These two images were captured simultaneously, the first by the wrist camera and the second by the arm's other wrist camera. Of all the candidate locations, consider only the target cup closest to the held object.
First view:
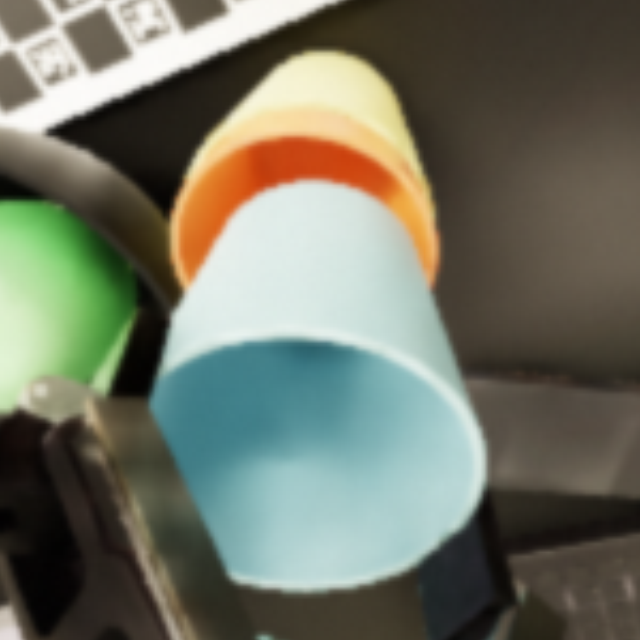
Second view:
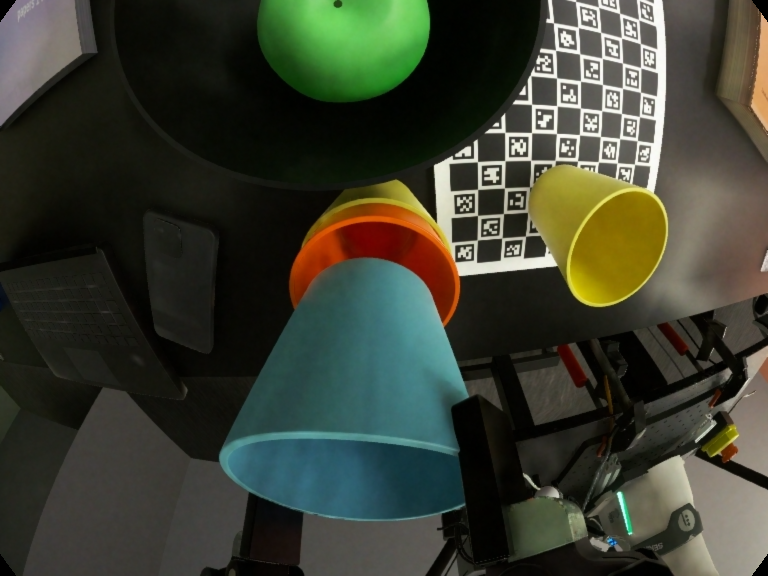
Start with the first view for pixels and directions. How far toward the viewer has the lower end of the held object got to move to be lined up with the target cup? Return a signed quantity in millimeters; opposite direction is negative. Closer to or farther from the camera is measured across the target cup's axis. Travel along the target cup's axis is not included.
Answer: 0
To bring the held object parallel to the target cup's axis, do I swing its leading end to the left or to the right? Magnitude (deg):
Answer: Right, 2.1°
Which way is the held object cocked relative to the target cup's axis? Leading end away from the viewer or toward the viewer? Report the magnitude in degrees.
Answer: Toward, 0.6°
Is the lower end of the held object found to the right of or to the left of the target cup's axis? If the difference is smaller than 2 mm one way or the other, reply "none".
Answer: Right
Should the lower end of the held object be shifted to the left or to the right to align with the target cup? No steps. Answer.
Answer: Left
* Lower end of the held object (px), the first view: (318, 270)
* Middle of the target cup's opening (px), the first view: (304, 256)
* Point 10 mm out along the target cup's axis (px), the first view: (301, 274)
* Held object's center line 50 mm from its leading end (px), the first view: (307, 383)
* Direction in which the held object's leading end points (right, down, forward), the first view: [-0.02, -0.61, 0.79]
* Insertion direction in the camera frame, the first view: [0.02, -0.59, 0.80]
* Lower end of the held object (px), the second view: (368, 311)
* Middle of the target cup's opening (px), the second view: (374, 297)
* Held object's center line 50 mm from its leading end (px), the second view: (361, 408)
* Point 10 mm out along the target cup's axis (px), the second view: (373, 311)
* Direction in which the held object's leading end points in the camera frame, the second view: [0.02, -0.60, 0.80]
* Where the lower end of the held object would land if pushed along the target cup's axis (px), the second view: (368, 303)
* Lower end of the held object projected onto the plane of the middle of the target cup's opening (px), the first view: (319, 260)
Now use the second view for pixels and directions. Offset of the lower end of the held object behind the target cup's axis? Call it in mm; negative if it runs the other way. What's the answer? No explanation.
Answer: 4
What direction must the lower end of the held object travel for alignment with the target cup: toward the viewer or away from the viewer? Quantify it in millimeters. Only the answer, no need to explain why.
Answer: Toward, 4 mm
